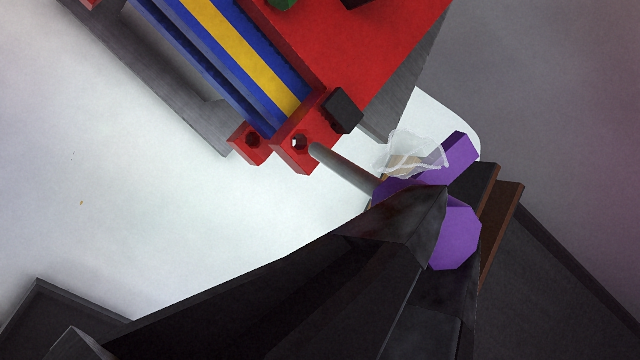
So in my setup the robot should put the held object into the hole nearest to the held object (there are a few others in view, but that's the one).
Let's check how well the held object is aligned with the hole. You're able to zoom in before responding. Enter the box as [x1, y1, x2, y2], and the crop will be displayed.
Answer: [260, 80, 400, 220]
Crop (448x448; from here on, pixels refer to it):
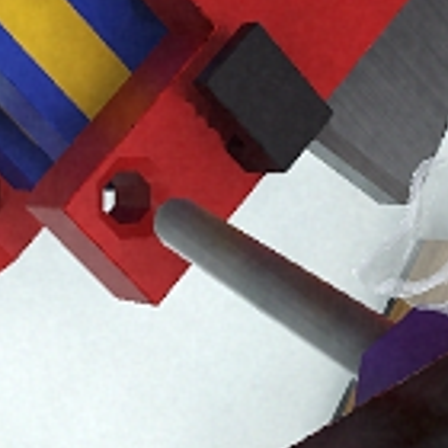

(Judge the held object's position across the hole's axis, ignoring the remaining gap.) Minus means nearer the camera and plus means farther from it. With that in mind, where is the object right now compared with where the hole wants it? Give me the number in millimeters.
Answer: -5.1 mm

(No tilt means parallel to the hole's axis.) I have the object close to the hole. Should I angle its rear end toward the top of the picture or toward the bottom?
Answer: Top

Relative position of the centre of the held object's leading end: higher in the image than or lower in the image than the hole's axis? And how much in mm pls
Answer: Lower, 1.7 mm

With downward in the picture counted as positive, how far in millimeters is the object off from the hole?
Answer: +1.7 mm

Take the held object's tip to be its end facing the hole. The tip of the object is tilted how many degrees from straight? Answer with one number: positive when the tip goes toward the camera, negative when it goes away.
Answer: -7°

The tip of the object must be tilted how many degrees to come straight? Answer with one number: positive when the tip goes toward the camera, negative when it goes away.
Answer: +7°
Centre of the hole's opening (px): (134, 197)
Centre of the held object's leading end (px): (163, 212)
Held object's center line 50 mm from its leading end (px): (337, 327)
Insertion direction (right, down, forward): [-0.49, -0.09, 0.87]
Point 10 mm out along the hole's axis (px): (168, 199)
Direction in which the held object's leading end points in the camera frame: [-0.36, -0.29, 0.89]
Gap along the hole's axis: 18.4 mm
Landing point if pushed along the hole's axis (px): (100, 208)
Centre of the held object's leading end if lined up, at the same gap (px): (198, 201)
